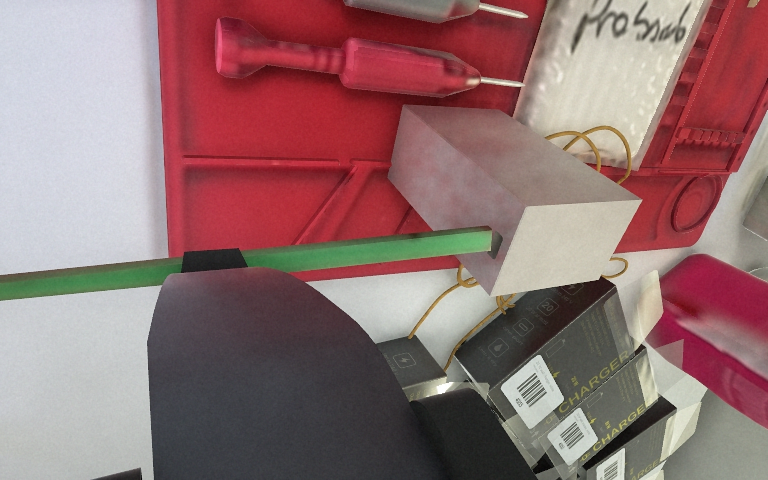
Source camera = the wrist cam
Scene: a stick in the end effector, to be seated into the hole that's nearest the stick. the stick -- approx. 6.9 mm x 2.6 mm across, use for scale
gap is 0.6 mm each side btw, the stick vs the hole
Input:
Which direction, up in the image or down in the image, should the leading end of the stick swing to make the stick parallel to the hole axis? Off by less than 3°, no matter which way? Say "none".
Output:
none

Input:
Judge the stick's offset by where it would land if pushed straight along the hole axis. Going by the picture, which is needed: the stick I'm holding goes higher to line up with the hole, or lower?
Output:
lower

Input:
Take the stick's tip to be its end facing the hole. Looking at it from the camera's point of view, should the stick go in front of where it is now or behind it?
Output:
behind

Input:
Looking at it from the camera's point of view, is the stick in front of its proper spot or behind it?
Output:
front

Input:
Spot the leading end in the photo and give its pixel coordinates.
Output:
(491, 239)

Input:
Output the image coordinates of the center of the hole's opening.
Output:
(495, 245)

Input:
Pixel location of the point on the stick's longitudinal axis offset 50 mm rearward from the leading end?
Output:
(316, 257)

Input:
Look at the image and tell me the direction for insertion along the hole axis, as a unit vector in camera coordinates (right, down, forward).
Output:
[0.90, -0.08, 0.43]

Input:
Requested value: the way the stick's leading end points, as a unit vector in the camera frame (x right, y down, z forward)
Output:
[0.90, -0.08, 0.43]

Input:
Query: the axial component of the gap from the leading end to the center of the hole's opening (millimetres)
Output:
5.3 mm

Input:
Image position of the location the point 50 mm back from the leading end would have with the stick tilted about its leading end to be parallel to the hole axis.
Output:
(316, 256)

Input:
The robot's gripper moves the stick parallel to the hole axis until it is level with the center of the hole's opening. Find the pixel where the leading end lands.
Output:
(507, 238)

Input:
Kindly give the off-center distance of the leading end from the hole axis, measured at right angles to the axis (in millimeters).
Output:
5.7 mm
